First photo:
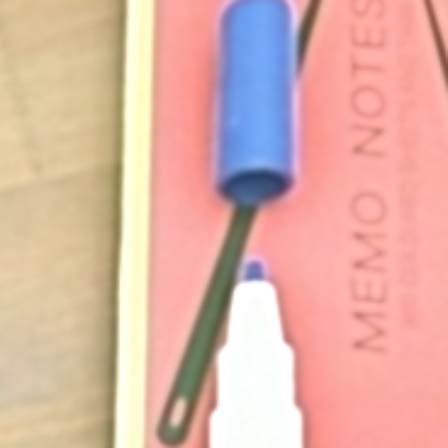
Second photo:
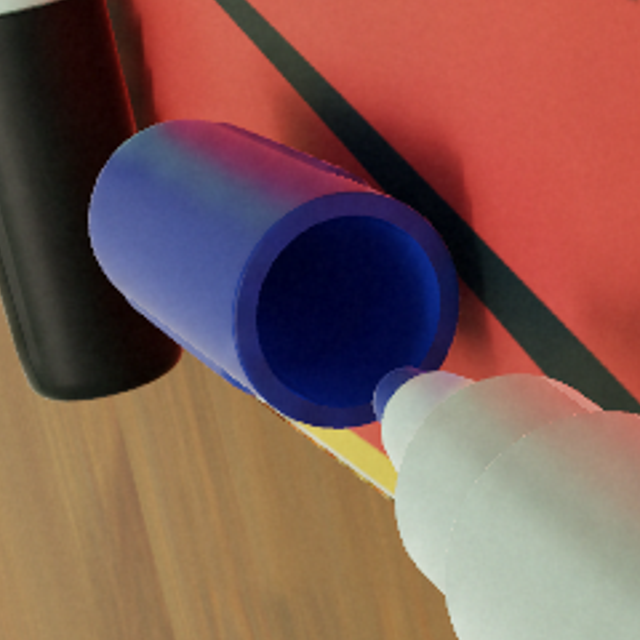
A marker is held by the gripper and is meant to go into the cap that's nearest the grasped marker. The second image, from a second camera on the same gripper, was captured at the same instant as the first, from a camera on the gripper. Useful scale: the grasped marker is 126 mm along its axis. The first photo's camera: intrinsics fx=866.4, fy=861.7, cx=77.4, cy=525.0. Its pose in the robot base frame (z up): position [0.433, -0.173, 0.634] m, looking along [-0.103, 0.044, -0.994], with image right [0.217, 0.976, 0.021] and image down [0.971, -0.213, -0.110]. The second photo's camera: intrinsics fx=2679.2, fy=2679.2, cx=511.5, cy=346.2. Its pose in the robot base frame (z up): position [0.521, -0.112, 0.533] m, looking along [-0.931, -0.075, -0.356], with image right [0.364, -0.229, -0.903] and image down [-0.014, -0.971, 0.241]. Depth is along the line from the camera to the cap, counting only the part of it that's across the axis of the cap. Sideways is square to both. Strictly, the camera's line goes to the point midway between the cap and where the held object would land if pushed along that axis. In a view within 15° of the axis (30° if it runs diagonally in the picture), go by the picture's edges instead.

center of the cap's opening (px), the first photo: (254, 186)
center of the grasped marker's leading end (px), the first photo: (254, 261)
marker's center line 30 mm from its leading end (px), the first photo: (255, 421)
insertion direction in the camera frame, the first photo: [0.03, -0.99, 0.10]
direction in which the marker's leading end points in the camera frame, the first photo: [0.03, -0.98, 0.18]
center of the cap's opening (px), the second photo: (349, 312)
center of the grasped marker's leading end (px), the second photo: (400, 396)
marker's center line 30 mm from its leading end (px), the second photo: (597, 565)
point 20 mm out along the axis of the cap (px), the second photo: (480, 388)
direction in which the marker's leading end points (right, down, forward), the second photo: [-0.34, -0.24, 0.91]
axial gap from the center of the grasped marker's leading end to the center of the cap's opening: 15.7 mm
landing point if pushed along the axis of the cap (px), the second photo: (303, 334)
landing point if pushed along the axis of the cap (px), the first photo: (254, 177)

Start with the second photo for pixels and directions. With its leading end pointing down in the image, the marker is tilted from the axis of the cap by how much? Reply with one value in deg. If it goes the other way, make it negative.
-3

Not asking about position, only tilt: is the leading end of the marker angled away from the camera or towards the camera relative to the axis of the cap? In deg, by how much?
away, 3 deg

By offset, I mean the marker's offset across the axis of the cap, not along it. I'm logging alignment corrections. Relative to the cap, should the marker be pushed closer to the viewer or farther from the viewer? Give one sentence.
It should be pushed farther from the viewer.

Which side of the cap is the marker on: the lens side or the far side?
the lens side
